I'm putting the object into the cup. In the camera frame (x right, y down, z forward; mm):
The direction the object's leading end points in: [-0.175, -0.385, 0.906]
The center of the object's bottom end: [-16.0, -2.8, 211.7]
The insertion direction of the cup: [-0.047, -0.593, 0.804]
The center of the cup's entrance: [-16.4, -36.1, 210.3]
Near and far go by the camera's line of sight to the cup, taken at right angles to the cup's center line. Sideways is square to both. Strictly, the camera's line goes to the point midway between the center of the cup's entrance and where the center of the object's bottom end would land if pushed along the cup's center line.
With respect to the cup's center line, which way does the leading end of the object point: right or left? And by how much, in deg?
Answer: 7 degrees left
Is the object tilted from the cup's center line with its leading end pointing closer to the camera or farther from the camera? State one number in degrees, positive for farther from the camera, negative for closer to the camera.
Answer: 14
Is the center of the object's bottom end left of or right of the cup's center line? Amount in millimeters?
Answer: 1.4 mm right
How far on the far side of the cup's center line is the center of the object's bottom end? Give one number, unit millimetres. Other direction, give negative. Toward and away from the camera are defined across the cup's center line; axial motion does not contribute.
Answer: 27.6
